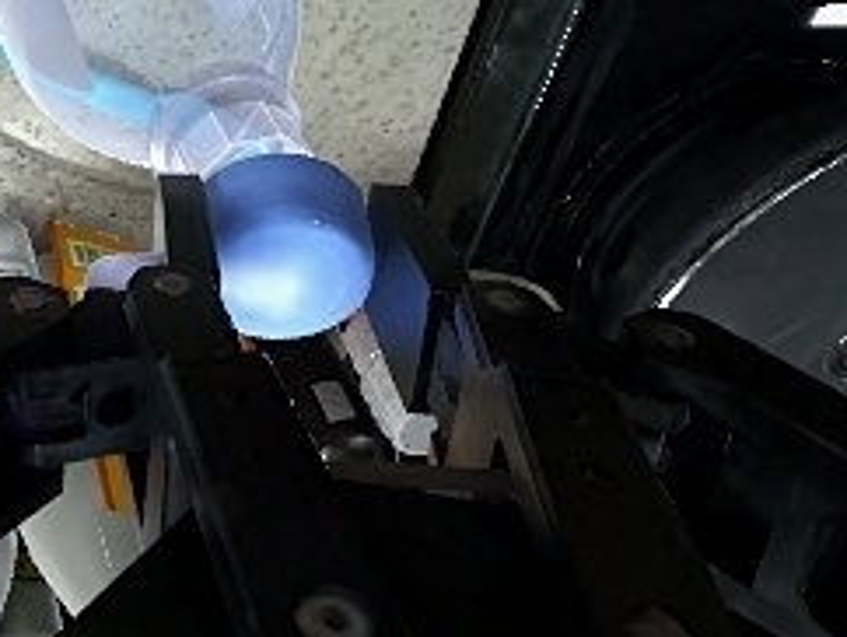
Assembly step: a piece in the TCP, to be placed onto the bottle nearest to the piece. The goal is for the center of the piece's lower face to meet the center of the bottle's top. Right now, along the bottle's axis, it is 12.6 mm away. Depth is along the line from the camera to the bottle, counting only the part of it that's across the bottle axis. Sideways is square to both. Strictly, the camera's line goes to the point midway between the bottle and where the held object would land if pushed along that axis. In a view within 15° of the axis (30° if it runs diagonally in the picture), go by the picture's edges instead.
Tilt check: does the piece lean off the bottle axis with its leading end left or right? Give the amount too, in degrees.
14° right
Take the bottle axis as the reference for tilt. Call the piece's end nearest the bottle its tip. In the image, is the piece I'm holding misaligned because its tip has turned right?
Yes
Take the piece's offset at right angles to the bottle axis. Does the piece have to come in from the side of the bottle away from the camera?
No
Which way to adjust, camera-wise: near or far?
Far.
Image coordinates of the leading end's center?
(275, 220)
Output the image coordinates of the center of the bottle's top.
(253, 190)
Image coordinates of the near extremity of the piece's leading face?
(242, 158)
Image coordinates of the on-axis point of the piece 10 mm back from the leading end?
(281, 260)
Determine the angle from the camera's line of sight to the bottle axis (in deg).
45
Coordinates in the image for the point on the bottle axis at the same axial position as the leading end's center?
(277, 232)
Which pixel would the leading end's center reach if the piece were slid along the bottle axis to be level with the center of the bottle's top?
(251, 177)
